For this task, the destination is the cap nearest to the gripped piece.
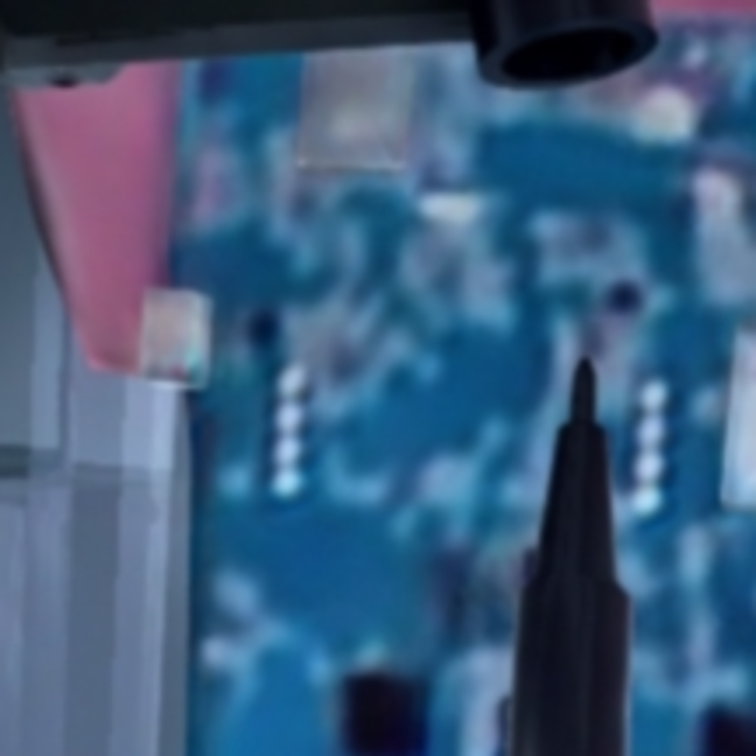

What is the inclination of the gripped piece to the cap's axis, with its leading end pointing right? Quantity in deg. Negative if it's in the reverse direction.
11.9
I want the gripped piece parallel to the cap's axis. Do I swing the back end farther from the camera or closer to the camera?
Farther
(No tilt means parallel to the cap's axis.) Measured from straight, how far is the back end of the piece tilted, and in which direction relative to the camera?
3.8°, toward the camera
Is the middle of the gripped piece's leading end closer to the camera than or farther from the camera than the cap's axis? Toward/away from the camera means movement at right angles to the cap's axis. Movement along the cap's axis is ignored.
Farther
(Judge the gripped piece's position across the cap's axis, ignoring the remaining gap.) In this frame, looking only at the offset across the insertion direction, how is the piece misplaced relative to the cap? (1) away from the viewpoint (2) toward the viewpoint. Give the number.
1
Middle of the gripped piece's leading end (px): (585, 358)
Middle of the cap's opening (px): (568, 53)
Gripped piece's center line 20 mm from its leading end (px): (570, 675)
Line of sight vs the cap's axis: 71.2 degrees
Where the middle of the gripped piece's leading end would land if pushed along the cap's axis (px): (544, 107)
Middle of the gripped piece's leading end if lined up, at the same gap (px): (611, 320)
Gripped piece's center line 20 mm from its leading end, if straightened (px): (636, 674)
